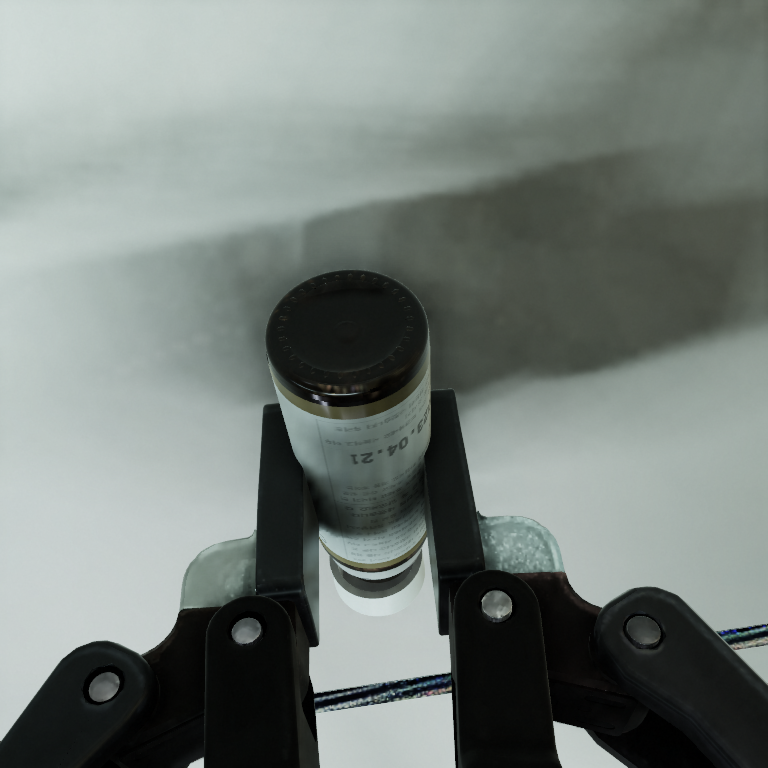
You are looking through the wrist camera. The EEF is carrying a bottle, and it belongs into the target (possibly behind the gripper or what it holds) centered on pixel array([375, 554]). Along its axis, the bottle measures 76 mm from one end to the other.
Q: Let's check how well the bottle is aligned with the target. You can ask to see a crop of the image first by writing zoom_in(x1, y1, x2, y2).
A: zoom_in(230, 380, 530, 680)
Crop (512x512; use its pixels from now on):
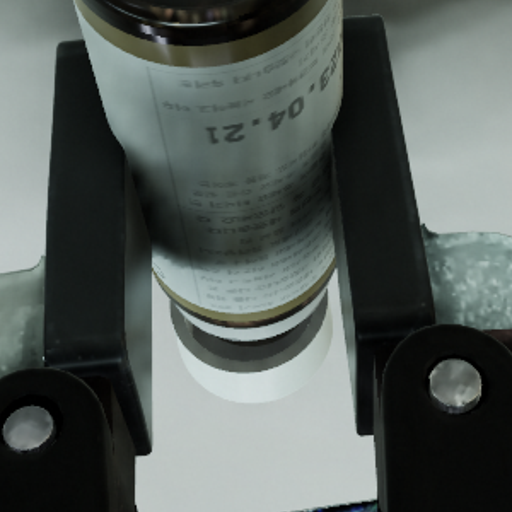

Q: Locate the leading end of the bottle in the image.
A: (251, 287)

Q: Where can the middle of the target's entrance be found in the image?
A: (248, 298)

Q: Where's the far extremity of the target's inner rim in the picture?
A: (236, 241)

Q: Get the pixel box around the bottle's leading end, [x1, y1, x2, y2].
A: [189, 231, 314, 347]

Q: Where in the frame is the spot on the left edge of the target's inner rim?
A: (182, 313)

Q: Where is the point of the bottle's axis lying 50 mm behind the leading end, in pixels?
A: (221, 77)

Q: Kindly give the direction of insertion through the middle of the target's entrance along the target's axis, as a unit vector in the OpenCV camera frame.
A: [0.10, 0.65, 0.76]

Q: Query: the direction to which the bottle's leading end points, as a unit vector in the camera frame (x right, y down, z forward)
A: [0.05, 0.59, 0.80]

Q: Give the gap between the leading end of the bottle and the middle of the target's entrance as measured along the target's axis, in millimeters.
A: 5.5 mm

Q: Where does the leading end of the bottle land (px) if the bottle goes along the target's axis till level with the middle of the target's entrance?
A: (256, 307)

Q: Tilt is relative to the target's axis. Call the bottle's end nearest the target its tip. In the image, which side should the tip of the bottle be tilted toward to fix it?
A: Right

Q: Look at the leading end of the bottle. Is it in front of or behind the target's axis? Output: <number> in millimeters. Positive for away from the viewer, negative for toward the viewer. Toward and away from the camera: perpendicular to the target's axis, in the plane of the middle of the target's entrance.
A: -1.6

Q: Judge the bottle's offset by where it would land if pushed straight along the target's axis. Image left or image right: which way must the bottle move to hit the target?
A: Image left

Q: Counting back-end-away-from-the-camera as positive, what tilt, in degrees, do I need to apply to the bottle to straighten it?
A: 4.6 degrees

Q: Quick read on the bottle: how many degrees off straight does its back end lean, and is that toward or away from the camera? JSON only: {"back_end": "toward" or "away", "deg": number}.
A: {"back_end": "toward", "deg": 4.6}
